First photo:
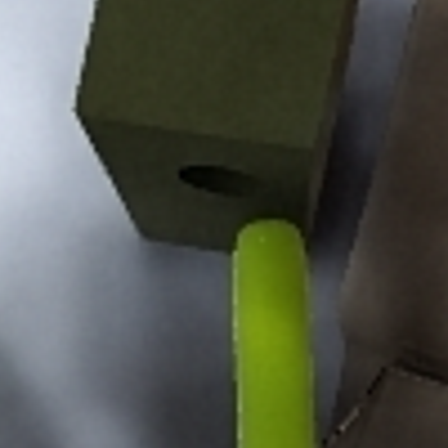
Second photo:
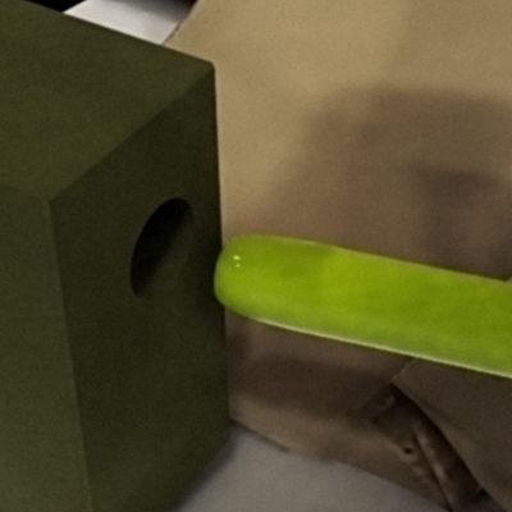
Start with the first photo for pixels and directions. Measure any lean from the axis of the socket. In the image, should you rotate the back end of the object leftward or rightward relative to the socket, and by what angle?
Leftward, 15°

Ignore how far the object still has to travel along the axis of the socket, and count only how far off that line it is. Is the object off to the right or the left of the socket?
It's off to the right.

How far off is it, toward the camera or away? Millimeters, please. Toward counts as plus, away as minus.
-6 mm

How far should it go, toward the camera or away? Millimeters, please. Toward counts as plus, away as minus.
+6 mm

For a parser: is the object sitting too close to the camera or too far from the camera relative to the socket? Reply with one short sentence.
It is too far from the camera.
